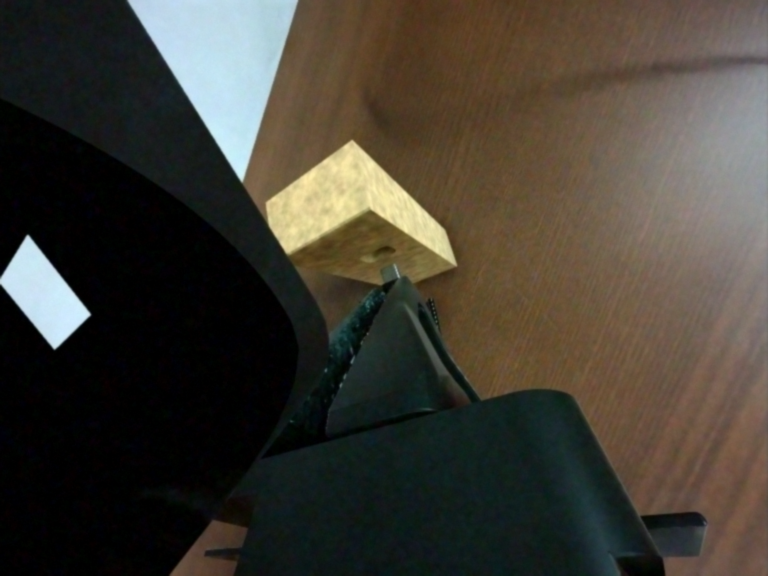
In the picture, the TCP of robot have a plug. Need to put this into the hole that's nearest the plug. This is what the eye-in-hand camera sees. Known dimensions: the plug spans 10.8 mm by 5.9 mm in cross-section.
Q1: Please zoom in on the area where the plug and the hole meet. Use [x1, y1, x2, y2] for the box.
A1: [350, 210, 450, 310]
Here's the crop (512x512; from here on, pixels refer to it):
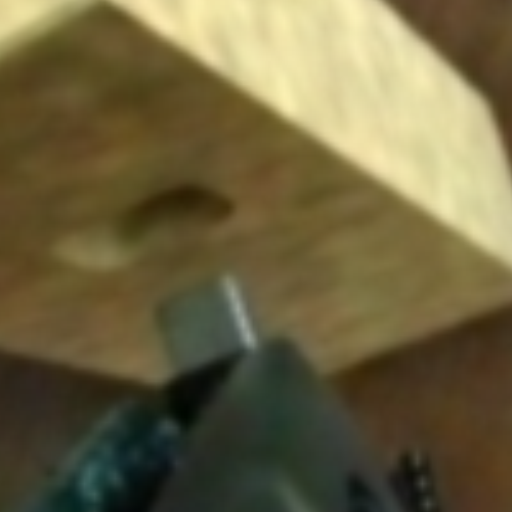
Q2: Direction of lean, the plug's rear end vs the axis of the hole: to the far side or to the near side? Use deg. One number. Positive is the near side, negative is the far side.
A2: +3.0
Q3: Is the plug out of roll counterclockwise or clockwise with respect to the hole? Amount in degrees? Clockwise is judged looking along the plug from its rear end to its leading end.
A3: 16.0° clockwise
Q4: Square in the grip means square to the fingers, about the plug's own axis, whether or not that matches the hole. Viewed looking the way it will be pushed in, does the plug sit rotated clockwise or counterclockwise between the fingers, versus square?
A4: clockwise
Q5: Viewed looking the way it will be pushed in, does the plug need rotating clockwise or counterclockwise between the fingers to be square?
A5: counterclockwise
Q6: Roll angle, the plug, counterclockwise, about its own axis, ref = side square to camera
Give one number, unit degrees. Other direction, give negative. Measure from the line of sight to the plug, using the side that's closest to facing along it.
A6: +7.0
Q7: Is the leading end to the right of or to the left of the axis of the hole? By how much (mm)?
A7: 2.9 mm right
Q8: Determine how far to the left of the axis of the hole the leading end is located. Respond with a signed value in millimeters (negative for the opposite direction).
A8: -2.9
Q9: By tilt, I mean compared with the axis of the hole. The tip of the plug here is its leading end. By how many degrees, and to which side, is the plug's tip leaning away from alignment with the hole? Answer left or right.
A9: 4.7 degrees, left
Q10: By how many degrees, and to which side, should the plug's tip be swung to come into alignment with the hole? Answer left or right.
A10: 4.7 degrees, right
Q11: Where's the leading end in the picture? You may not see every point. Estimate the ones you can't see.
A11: (193, 292)
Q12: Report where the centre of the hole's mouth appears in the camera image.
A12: (143, 229)
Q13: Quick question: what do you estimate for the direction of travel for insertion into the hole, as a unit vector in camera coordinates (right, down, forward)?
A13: [-0.24, -0.94, 0.25]
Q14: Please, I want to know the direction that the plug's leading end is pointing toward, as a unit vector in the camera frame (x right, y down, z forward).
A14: [-0.32, -0.90, 0.30]
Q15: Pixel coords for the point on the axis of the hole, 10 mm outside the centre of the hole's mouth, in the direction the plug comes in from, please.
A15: (170, 331)
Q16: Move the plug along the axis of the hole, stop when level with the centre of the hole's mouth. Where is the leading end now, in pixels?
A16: (174, 219)
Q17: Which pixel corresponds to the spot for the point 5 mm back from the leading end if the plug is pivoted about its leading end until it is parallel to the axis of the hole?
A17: (207, 344)
